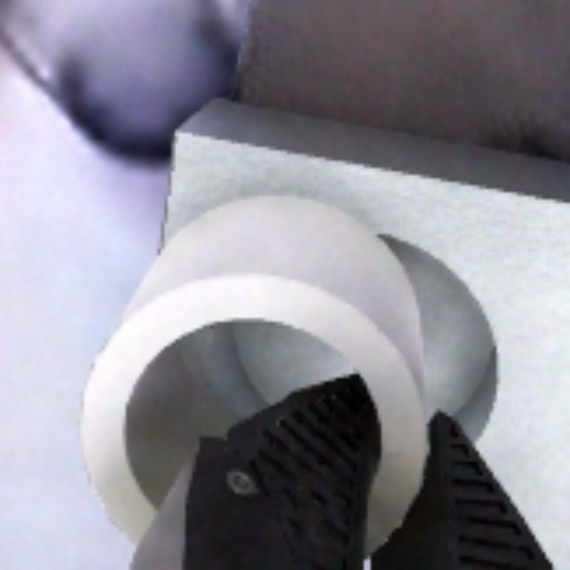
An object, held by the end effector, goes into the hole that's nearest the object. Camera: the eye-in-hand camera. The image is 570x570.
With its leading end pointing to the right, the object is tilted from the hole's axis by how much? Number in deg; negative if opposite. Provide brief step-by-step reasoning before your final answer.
Leading end at (278, 329)
30 mm back along its center line: (262, 396)
If it were straight, that would be at (253, 393)
The difference has a component of 10.0 px to the right
At about 5.06 px/mm, that's 10.0 / 5.06 = 2.0 mm
Its back end leans asin(2.0 / 30) = 4° that way, so its leading end points to the left
So: -4

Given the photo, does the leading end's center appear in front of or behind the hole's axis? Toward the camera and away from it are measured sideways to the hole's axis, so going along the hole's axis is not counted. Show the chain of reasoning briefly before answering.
Leading end at (278, 329), hole at (352, 368)
Gap along the axis ≈ 7.3 mm
Pushed straight in, it lands at (284, 316)
Its miss has a component of 29.4 px toward the viewer
Scale that way ≈ 3.96 px/mm
Offset = 29.4 / 3.96 = 7.4 mm
So: In front

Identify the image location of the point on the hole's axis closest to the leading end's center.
(349, 383)
